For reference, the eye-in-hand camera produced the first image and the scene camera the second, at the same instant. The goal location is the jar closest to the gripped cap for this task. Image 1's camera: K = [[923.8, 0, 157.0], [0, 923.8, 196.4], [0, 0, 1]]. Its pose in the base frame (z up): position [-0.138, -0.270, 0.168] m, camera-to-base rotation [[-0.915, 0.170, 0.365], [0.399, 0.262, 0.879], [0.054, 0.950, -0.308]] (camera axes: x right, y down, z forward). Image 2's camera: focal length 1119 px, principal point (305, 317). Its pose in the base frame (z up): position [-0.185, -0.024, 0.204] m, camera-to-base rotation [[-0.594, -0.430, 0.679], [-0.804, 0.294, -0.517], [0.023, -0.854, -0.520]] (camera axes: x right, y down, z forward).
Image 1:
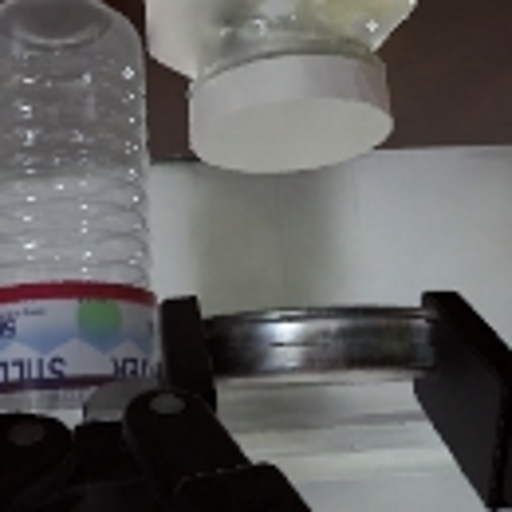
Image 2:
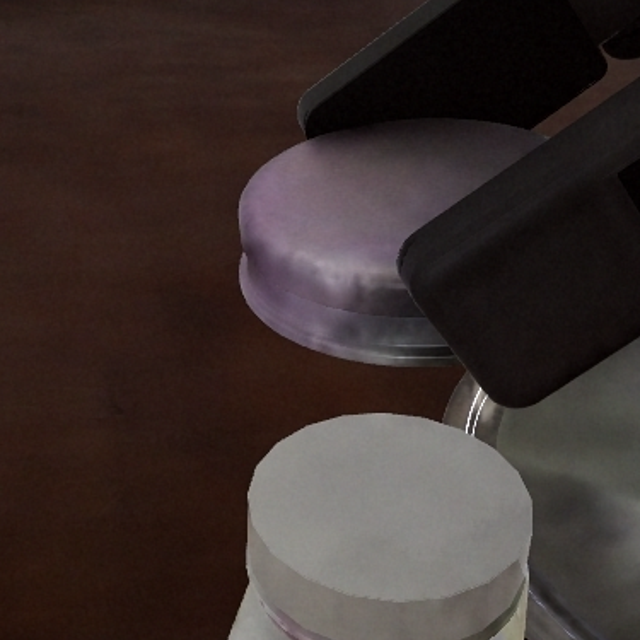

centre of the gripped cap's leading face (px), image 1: (310, 317)
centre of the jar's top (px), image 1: (291, 139)
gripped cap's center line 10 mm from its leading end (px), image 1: (314, 374)
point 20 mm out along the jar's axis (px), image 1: (301, 238)
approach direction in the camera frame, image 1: [-0.05, -0.95, 0.31]
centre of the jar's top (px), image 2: (389, 496)
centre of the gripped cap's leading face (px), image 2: (423, 266)
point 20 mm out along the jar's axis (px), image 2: (399, 375)
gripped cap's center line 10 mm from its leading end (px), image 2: (421, 190)
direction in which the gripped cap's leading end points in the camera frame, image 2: [0.07, 0.86, 0.51]
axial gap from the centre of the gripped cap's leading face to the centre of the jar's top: 35.4 mm
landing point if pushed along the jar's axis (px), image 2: (403, 493)
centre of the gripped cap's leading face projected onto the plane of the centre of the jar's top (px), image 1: (291, 135)
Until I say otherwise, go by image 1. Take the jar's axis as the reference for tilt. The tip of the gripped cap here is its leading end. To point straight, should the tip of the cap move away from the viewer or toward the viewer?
away
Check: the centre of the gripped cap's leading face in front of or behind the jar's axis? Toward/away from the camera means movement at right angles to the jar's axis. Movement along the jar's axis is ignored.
in front
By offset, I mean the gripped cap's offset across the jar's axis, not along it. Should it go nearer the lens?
No
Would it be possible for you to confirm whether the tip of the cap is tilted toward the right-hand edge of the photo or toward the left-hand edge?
It is tilted toward the right-hand edge.
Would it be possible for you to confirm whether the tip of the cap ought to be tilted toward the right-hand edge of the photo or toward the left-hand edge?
It ought to be tilted toward the left-hand edge.
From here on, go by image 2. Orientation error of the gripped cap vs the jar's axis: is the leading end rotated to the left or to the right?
right
